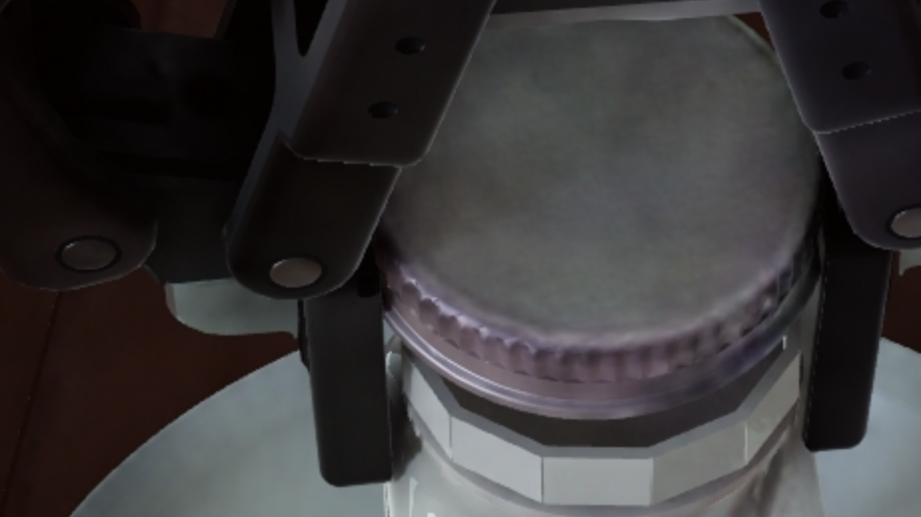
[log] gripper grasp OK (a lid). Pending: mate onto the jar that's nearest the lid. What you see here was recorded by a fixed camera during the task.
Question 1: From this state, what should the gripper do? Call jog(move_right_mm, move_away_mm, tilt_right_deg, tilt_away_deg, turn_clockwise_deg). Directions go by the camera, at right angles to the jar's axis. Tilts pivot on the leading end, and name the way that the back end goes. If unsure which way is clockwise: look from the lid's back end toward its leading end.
jog(0.9, -2.1, 0, 10, 0)

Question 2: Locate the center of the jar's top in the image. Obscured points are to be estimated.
(601, 308)

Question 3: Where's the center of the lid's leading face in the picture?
(590, 218)

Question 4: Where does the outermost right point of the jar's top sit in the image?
(804, 307)

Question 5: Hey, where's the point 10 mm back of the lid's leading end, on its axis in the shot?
(590, 157)

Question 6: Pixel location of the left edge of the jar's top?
(398, 310)

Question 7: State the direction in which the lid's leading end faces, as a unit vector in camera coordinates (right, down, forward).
[0.00, 0.54, 0.84]

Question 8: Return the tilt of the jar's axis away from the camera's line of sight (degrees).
43

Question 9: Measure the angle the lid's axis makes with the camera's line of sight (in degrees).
34

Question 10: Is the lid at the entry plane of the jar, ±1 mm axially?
No

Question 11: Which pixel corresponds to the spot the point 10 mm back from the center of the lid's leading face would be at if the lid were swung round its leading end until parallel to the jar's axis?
(590, 142)

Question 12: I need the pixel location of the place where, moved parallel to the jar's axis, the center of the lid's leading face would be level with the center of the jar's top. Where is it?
(591, 292)
